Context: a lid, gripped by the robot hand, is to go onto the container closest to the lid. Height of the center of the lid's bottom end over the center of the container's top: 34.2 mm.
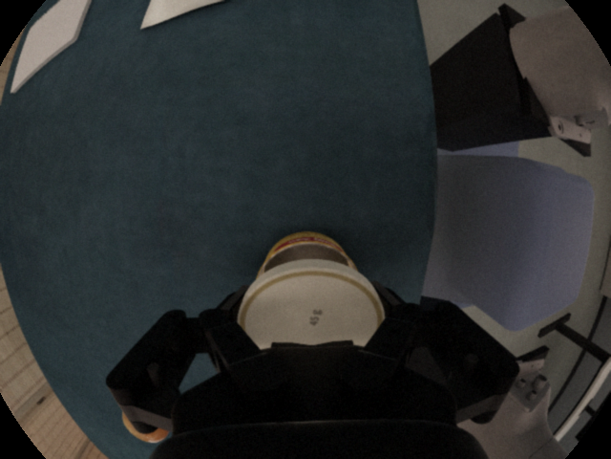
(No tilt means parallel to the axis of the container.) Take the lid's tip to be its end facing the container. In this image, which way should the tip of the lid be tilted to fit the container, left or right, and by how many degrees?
Left, 2 degrees

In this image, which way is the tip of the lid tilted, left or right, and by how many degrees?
Right, 2 degrees

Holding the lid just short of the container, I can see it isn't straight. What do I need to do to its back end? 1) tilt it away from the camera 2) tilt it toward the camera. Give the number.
2

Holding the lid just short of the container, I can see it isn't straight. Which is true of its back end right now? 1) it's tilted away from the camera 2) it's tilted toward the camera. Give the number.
1

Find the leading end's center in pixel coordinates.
[311, 322]

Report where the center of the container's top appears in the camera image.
[308, 294]

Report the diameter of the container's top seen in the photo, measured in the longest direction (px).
108

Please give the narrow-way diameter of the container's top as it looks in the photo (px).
96

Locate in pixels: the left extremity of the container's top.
[254, 298]

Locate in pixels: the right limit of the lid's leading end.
[380, 314]

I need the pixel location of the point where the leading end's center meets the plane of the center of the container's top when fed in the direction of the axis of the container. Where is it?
[308, 294]
